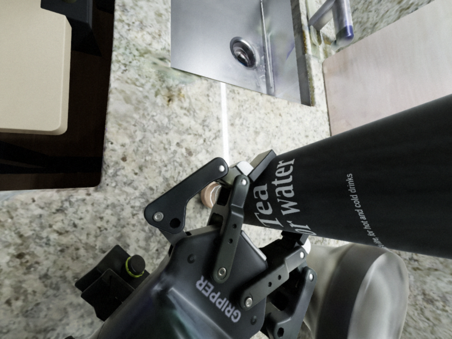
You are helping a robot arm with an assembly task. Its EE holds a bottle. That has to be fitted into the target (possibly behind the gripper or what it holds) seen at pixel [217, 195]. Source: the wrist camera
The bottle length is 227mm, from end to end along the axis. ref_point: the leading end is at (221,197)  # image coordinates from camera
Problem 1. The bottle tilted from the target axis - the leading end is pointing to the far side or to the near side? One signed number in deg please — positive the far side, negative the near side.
-5

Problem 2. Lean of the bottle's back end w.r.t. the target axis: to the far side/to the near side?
Far side

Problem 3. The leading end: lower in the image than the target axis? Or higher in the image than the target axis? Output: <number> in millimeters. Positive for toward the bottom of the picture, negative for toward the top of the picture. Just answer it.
2.4

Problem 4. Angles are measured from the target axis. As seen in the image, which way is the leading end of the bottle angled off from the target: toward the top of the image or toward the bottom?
bottom

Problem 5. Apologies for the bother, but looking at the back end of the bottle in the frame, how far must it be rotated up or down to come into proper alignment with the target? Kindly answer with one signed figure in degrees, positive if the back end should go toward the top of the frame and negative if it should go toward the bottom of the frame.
-6°

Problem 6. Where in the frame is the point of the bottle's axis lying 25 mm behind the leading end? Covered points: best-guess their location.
(229,196)

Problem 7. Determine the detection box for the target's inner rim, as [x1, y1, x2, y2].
[205, 183, 229, 208]

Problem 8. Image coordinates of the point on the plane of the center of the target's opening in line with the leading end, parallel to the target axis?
(219,197)
